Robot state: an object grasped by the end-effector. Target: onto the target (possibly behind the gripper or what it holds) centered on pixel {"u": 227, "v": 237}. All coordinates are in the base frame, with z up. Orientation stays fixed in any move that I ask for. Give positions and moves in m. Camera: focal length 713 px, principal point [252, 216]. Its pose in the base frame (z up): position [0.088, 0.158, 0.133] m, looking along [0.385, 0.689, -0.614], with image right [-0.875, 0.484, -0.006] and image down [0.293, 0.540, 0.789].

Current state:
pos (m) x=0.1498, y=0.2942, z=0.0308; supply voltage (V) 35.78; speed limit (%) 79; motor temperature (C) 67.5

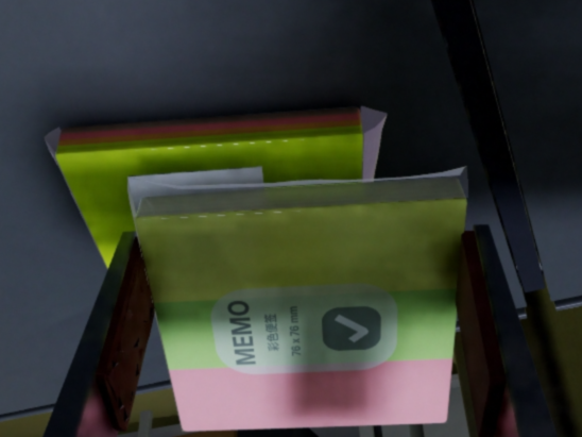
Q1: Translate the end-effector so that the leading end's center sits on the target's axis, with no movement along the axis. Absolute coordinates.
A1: x=0.1672, y=0.2820, z=0.0308

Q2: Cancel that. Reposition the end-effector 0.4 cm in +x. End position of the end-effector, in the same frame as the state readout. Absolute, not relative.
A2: x=0.1538, y=0.2942, z=0.0308
